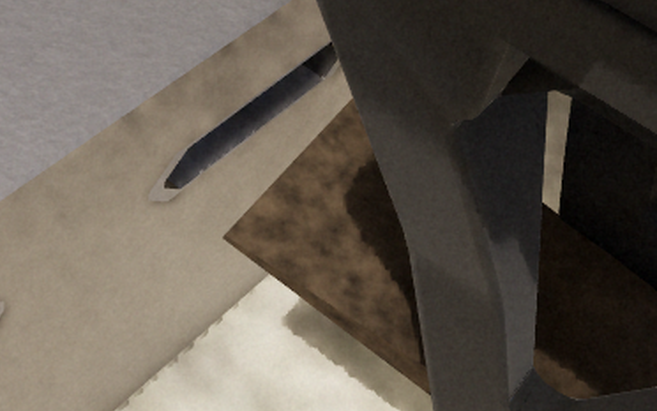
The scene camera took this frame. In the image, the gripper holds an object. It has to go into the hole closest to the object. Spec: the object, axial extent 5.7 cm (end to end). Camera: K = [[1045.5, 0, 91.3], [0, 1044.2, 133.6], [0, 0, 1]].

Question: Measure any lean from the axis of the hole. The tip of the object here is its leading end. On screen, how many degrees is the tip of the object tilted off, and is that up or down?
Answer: 2°, up
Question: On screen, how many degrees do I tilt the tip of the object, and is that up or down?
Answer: 2°, down
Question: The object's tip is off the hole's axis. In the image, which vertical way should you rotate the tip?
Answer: Down
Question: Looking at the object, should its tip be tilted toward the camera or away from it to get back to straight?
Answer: away
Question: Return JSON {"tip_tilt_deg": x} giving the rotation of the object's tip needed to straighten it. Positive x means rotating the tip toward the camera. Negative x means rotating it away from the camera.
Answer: {"tip_tilt_deg": -11}
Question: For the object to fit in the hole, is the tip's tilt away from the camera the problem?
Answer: No
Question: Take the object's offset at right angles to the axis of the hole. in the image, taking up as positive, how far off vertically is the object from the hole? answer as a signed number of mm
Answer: -0.7 mm
